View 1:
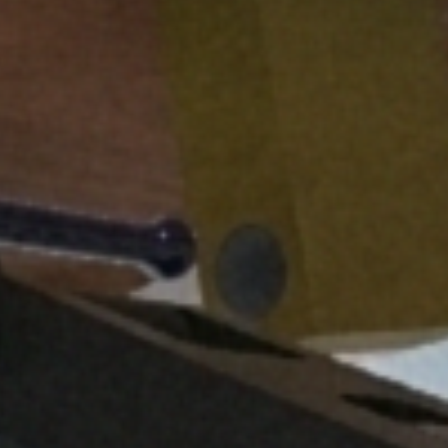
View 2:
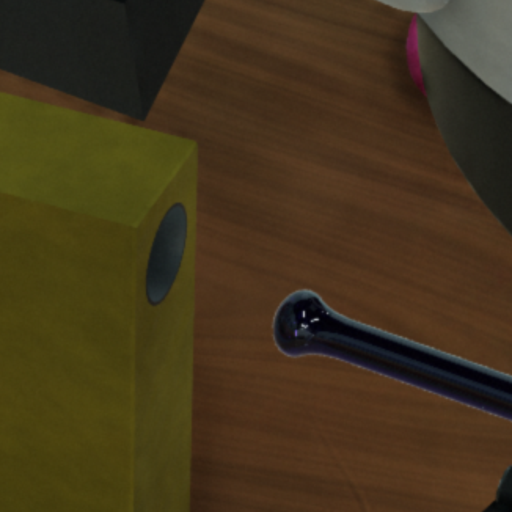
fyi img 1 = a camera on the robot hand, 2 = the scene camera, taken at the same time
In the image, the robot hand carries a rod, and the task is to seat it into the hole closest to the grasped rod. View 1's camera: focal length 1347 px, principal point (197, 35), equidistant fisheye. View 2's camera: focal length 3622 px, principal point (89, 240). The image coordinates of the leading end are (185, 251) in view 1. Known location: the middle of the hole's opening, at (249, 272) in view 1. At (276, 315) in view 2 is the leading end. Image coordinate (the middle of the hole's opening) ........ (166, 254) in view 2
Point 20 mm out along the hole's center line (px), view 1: (164, 271)
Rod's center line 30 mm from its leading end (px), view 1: (35, 227)
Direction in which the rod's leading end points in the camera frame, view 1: [0.67, 0.22, 0.71]
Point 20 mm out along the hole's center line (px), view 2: (291, 287)
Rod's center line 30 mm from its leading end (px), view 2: (465, 382)
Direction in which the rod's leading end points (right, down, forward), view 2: [-0.90, -0.32, 0.30]
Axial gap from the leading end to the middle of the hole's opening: 20 mm
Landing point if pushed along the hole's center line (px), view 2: (154, 282)
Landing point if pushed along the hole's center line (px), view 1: (268, 253)
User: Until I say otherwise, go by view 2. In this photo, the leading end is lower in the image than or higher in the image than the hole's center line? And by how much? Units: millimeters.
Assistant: Lower, 5 mm
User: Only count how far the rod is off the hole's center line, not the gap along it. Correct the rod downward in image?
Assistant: No
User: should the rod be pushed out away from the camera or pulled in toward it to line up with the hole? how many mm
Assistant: pushed out away from the camera, 2 mm
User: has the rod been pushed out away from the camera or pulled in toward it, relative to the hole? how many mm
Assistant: pulled in toward the camera, 2 mm
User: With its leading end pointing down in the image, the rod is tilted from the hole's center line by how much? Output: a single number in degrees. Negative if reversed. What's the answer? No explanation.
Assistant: -4
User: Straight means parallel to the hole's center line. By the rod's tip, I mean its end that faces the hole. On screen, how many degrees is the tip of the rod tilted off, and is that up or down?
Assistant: 4°, up
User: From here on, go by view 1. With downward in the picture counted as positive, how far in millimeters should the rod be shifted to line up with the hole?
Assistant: +3 mm
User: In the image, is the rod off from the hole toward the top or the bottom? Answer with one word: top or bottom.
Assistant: top
